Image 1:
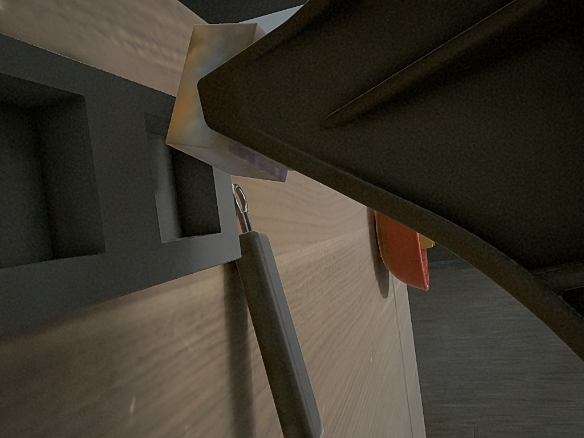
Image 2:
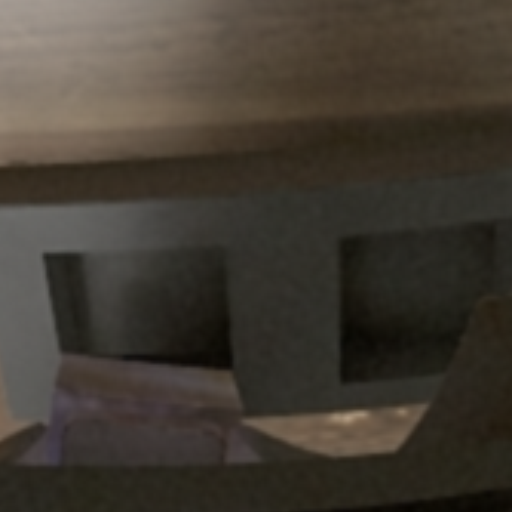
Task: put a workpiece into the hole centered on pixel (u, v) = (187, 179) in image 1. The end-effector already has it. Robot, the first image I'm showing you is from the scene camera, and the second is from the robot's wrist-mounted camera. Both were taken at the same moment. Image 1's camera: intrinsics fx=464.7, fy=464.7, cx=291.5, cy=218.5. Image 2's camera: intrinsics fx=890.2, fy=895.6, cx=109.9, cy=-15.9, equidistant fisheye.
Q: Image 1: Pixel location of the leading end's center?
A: (214, 107)
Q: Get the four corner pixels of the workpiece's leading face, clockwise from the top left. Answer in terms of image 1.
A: (193, 23), (253, 78), (231, 175), (164, 143)
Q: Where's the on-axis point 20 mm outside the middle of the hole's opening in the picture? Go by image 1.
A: (250, 168)
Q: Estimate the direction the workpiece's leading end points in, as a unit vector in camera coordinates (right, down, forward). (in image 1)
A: [-0.89, -0.16, 0.43]
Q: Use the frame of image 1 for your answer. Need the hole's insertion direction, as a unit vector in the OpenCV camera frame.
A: [-0.94, 0.12, 0.31]
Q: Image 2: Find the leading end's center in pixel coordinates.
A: (136, 438)
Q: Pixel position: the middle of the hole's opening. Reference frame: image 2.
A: (141, 326)
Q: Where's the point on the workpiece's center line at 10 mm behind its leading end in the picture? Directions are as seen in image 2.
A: (136, 460)
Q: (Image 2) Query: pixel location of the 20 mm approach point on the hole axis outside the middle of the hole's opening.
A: (128, 389)
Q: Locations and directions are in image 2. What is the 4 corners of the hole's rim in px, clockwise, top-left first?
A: (42, 252), (224, 245), (235, 391), (67, 395)
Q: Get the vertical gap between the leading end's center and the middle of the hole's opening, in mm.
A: 10.6
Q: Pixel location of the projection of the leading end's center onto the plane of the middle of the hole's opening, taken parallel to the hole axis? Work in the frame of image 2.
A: (142, 404)
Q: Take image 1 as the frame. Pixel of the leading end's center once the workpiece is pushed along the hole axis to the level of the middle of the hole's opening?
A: (181, 114)
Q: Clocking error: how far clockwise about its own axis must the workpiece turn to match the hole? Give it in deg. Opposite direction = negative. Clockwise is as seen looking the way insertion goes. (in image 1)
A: -12.5
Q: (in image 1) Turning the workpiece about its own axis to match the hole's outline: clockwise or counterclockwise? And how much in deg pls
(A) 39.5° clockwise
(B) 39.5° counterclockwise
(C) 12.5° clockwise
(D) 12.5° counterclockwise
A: D
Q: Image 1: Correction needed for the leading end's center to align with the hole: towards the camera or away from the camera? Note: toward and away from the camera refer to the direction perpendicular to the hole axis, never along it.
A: Towards
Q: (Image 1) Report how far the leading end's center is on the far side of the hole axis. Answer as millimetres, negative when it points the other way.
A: 5.5
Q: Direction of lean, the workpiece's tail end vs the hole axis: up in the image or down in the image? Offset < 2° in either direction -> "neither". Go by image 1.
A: Down
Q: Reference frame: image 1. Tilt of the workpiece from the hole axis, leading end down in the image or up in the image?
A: Up
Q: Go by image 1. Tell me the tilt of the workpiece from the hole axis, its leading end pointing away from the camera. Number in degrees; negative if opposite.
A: 11.5
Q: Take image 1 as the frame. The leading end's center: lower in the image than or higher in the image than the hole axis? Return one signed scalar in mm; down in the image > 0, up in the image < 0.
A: -18.5
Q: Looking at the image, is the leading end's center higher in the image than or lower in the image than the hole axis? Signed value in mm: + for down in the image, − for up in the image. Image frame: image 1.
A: -18.5
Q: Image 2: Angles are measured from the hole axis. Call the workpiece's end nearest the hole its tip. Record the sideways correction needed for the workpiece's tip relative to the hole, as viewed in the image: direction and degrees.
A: Right, 4.3°
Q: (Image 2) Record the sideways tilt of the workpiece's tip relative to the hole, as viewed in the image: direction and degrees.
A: Left, 4.3°
